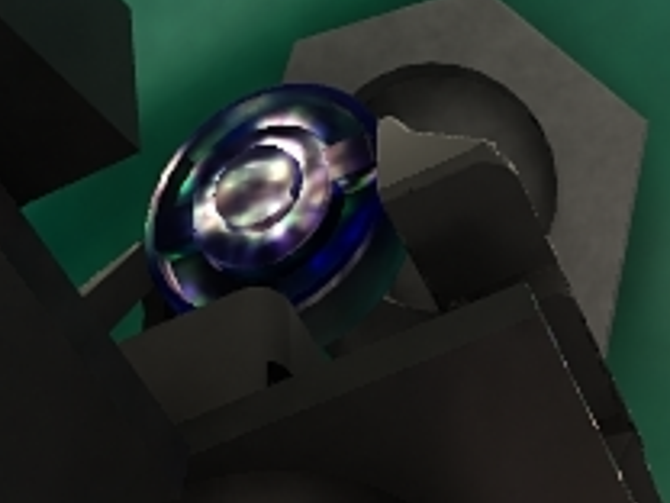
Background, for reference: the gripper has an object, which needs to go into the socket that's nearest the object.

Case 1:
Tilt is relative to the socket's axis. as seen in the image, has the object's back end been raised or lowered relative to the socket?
it's been raised.

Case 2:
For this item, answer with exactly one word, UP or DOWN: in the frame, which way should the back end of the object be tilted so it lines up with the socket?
DOWN
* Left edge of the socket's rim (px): [312, 185]
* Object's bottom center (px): [294, 229]

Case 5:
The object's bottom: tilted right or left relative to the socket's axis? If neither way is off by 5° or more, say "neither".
Right

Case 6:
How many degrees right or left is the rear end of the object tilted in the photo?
8.3° left.
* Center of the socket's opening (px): [429, 179]

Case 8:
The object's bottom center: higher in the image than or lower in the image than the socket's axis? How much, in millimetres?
Lower, 15.2 mm

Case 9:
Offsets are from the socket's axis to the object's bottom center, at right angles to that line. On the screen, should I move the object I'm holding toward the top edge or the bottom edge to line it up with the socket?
top
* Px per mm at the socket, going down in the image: 3.6
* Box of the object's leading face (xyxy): [182, 121, 415, 360]
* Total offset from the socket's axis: 34.9 mm
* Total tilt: 23.1°
